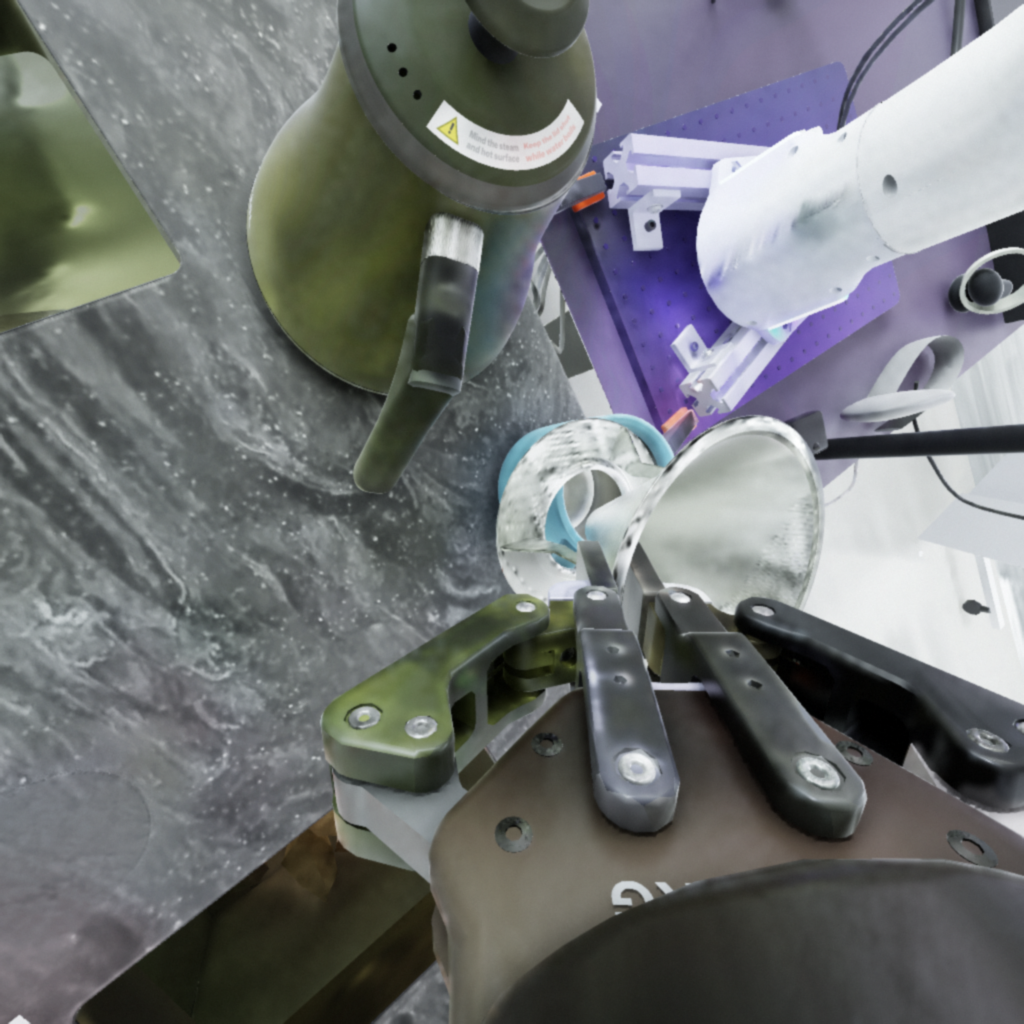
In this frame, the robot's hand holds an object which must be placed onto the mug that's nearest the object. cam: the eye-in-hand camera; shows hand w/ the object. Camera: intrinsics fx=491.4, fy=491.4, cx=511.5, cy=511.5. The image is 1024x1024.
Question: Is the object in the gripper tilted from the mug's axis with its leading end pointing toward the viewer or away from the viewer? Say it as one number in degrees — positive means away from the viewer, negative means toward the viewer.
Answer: -7

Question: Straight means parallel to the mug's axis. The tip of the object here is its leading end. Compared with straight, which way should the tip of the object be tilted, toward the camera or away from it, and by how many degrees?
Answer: Away from the camera, 7°

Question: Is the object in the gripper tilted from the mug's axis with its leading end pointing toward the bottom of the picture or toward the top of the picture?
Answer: up

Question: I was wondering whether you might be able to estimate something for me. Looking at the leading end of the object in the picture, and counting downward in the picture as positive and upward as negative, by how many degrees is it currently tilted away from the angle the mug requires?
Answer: -11°

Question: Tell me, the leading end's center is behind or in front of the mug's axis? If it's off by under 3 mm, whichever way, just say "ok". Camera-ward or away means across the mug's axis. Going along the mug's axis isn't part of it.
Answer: in front

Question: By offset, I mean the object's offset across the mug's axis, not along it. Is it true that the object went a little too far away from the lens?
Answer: No
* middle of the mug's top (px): (623, 489)
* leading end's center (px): (584, 519)
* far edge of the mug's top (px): (681, 492)
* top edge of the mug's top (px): (627, 413)
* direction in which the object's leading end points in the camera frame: [-0.50, -0.23, 0.84]
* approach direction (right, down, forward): [-0.41, -0.04, 0.91]
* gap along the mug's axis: 16 mm
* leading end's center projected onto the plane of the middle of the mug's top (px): (567, 518)
